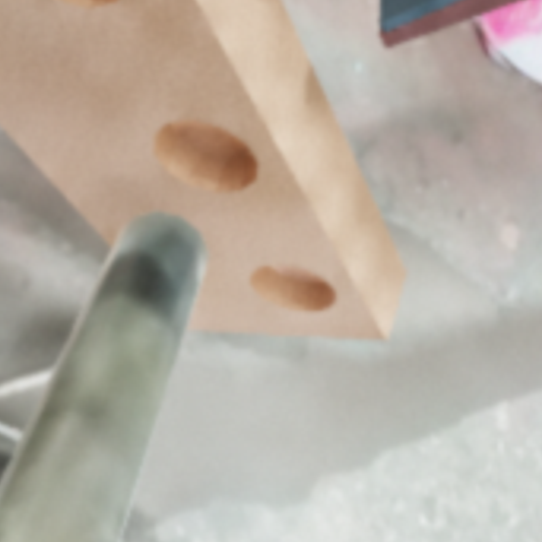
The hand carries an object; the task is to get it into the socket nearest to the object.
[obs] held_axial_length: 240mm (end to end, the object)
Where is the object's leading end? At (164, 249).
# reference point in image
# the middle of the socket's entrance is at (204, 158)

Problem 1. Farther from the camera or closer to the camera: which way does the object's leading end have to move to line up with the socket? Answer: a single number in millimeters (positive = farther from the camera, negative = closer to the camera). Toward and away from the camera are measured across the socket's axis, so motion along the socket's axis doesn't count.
-1.8

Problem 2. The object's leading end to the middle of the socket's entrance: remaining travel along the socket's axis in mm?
32.3 mm

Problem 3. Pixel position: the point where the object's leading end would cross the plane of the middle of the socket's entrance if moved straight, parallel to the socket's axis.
(196, 159)

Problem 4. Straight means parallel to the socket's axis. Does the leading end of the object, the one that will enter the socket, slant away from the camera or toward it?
away

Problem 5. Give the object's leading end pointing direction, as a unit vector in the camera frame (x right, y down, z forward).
[0.26, -0.71, 0.66]

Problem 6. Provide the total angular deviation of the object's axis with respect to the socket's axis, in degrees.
26.7
